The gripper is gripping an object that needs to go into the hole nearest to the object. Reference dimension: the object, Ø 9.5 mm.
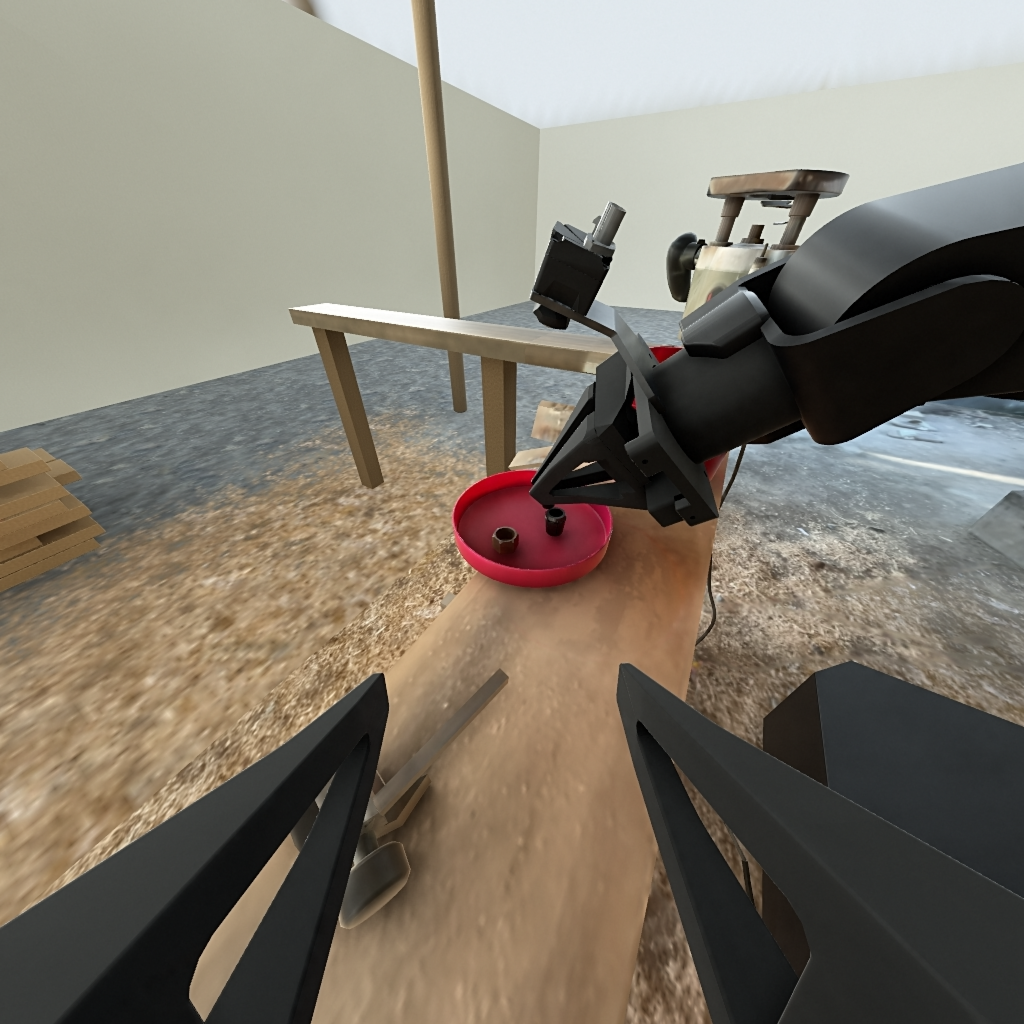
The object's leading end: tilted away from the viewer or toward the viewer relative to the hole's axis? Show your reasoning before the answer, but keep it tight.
Leading end at (548, 504)
10 mm back along its center line: (546, 495)
If it were straight, that would be at (549, 493)
The difference has a component of 1.5 px toward the viewer
At about 0.8 px/mm, that's 1.5 / 0.8 = 1.9 mm
Its rear end leans asin(1.9 / 10) = 11° that way, so its leading end points away from the viewer
Answer: Away

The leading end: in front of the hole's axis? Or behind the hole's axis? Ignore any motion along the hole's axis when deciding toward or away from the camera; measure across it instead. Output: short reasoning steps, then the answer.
Leading end at (548, 504), hole at (556, 512)
Gap along the axis ≈ 2.4 mm
Pushed straight in, it lands at (548, 507)
Its miss has a component of 4.8 px away from the viewer
Scale that way ≈ 0.82 px/mm
Offset = 4.8 / 0.82 = 5.9 mm
Answer: Behind

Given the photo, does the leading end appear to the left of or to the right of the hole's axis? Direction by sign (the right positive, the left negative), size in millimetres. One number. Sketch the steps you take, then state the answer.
Leading end at (548, 504), hole at (556, 512)
Gap along the axis ≈ 2.4 mm
Pushed straight in, it lands at (548, 507)
Its miss has a component of 8.1 px to the left
Scale that way ≈ 1.36 px/mm
Offset = 8.1 / 1.36 = 6.0 mm
Answer: -6.0

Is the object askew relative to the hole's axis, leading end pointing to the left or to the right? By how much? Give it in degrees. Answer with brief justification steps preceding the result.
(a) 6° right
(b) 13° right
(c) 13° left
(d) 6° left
Leading end at (548, 504)
10 mm back along its center line: (546, 495)
If it were straight, that would be at (549, 493)
The difference has a component of 3.1 px to the left
At about 1.38 px/mm, that's 3.1 / 1.38 = 2.2 mm
Its rear end leans asin(2.2 / 10) = 13° that way, so its leading end points to the right
Answer: b
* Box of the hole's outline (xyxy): [549, 508, 562, 517]
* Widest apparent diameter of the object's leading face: 13 px
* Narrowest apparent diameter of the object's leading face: 9 px
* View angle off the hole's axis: 52°
